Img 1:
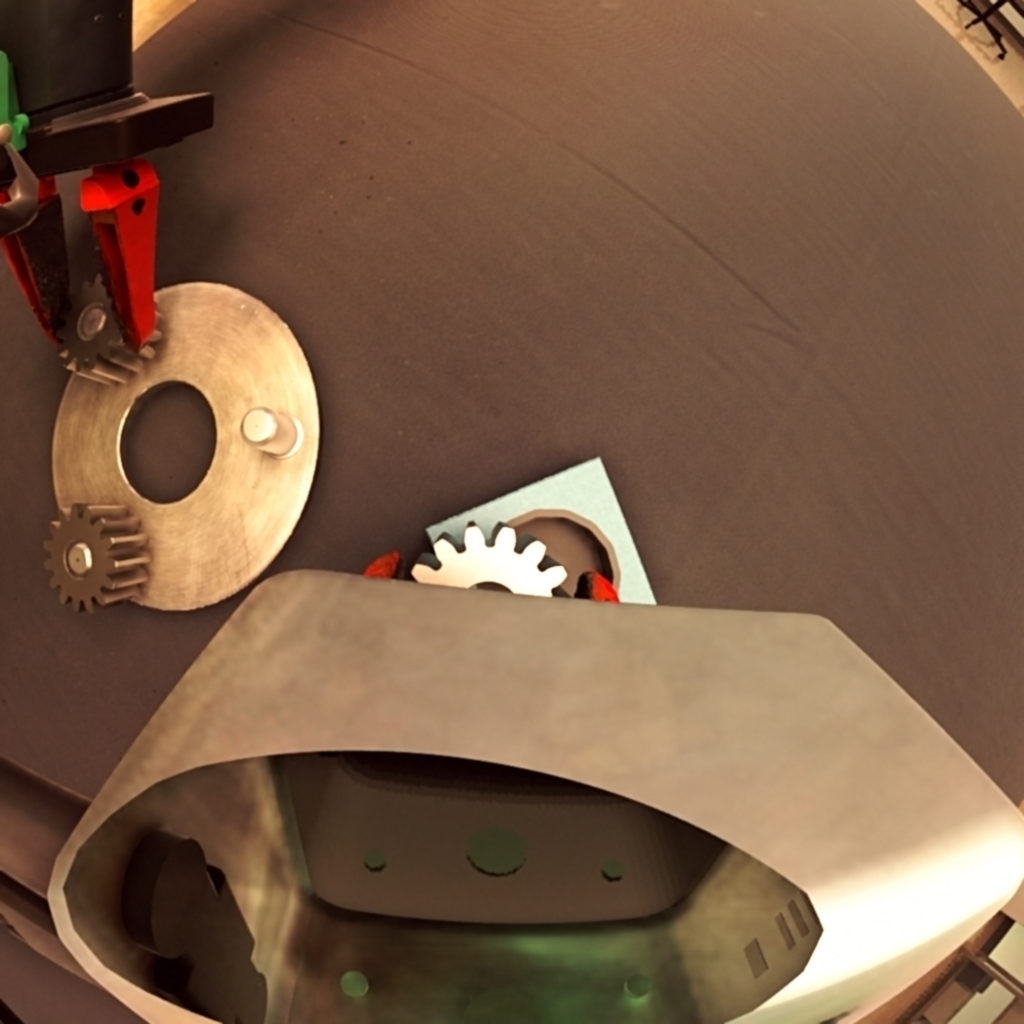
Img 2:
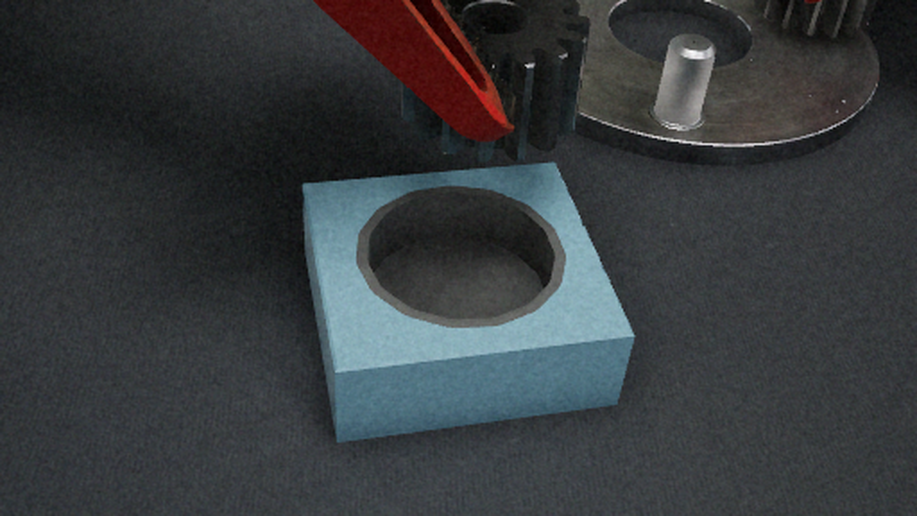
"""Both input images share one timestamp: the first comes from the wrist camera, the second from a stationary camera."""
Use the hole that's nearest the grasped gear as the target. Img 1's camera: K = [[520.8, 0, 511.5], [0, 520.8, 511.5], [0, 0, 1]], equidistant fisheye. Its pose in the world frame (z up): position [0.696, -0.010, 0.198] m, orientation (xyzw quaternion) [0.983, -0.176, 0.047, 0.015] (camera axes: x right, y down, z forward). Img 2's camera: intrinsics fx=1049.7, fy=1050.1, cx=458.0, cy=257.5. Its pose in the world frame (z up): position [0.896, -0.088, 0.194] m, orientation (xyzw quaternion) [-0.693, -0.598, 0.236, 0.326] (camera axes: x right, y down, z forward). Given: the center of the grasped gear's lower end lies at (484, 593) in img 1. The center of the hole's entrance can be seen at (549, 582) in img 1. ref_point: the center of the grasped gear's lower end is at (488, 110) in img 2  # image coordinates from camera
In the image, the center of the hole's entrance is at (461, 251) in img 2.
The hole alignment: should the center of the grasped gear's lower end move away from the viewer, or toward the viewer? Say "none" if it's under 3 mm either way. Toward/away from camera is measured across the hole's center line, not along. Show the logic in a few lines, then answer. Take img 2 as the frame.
Img 2: leading end at (488, 110), hole at (461, 251)
Img 1: leading end at (484, 593), hole at (549, 582)
Let g be the gap along the axis, d the offset away from img 2's camera, and s the offset to the right in img 2
s ≈ 3.4 mm
In img 2 it looks 34.3 mm out along the axis: 0.74 g + 0.67 d - 0.01 s = 34.3
In img 1 it looks -11.9 mm out along the axis: 0.22 g - 0.66 d - 0.72 s = -11.9
Solving: g = 25.7 mm, d = 22.9 mm
Answer: toward

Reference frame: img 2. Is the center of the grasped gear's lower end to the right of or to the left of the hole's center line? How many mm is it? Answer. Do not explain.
right, 3.4 mm

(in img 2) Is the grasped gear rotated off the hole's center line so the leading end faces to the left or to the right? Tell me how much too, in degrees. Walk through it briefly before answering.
Leading end at (488, 110)
20 mm back along its center line: (494, 36)
If it were straight, that would be at (496, 37)
The difference has a component of 1.6 px to the left
At about 4.4 px/mm, that's 1.6 / 4.4 = 0.4 mm
Its rear end leans asin(0.4 / 20) = 1° that way, so its leading end points to the right
Answer: right, 1°
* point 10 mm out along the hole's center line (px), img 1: (555, 586)
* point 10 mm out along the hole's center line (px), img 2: (464, 220)
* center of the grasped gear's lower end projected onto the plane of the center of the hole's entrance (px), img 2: (480, 193)
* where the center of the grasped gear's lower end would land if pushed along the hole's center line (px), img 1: (481, 580)

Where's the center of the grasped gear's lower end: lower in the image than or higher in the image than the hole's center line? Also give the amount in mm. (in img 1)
higher, 0.9 mm

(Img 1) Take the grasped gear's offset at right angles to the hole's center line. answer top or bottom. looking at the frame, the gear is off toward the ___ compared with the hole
top
